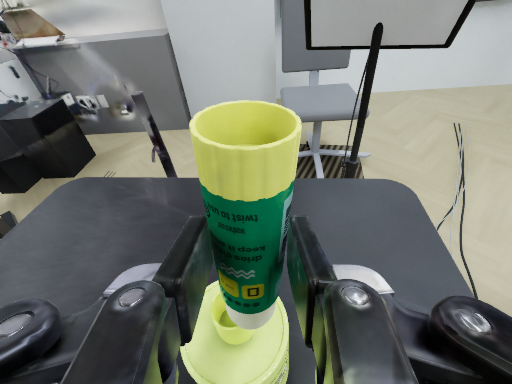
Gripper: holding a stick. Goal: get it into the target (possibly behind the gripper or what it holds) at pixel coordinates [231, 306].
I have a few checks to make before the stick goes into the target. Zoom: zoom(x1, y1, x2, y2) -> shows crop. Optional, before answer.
zoom(140, 124, 400, 384)
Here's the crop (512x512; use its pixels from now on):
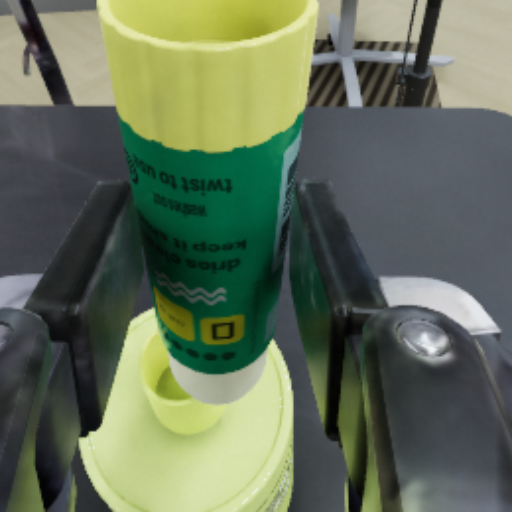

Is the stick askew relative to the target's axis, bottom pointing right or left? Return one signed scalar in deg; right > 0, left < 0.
-4.5

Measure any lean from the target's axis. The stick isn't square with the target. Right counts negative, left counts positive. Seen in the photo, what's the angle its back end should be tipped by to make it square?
4.5°

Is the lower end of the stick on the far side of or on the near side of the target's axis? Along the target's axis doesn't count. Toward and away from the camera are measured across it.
near side

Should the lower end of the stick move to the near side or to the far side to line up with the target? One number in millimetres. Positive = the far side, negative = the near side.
19.1
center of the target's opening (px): x=180, y=358
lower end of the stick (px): x=218, y=359
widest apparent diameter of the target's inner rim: 83 px
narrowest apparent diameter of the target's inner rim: 74 px
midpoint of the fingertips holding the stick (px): x=215, y=224
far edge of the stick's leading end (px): x=206, y=319
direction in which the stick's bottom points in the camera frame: [0.00, 0.76, 0.65]
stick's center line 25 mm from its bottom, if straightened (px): x=209, y=314
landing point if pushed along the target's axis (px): x=227, y=402
